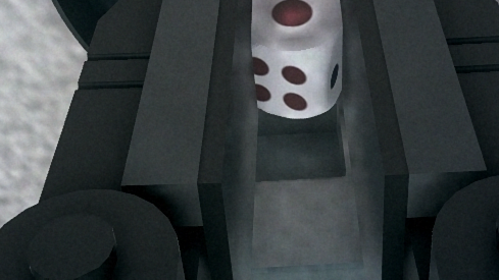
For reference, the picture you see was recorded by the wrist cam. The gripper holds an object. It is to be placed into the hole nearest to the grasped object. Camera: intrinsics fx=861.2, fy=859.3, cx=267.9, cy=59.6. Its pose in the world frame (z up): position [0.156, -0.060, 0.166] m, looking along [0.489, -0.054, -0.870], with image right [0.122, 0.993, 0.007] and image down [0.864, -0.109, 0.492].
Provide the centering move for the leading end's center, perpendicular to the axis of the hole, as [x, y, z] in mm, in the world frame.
[-2.1, 0.0, -6.6]

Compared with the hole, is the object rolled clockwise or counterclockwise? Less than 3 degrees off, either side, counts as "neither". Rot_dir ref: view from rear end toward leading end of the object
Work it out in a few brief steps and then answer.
Across its leading end, its midline runs from (250, 72) to (341, 94)
Matched to the hole, that would run from (247, 85) to (343, 80)
So it's rolled about 23° clockwise
Final answer: clockwise

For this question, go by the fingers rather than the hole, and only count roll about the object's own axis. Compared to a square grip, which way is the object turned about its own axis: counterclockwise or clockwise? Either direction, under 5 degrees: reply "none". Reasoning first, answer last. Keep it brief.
Across its leading end, its midline runs from (250, 72) to (341, 94)
Square in the fingers, that would run from (247, 84) to (343, 81)
So it's rolled about 21° clockwise
Final answer: clockwise

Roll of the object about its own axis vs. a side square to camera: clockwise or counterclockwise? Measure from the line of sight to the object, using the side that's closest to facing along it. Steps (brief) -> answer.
Across its leading end, its midline runs from (250, 72) to (341, 94)
Square to the camera, that would run from (247, 85) to (343, 80)
So it's rolled about 22° clockwise
Final answer: clockwise

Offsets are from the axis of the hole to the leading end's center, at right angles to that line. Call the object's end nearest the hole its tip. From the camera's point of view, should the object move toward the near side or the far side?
Toward the far side.

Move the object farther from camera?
Yes

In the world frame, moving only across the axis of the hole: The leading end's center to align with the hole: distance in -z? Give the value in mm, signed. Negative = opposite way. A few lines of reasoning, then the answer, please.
Move right ≈ -0.3 mm, along [0.07, 1.00, 0.01]
Move away from the camera ≈ 6.9 mm, along [-0.30, 0.03, -0.95]
z: -0.3 × 0.01 + 6.9 × -0.95 = -6.6 mm
Final answer: +6.6

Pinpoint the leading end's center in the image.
(295, 82)

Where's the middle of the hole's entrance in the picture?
(295, 141)

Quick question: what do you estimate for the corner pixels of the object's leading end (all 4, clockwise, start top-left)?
(267, 40), (355, 61), (325, 129), (232, 105)

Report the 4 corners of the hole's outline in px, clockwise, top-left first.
(247, 108), (337, 102), (346, 176), (249, 182)

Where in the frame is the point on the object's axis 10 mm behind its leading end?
(292, 19)

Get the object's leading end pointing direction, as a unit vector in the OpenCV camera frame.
[0.05, 0.69, 0.72]

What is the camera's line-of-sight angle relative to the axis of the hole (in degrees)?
38

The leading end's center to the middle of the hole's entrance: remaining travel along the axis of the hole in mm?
19.7 mm

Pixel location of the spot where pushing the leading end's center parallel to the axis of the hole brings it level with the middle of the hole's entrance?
(299, 182)

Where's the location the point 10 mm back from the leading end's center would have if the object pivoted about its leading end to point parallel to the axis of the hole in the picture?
(292, 20)
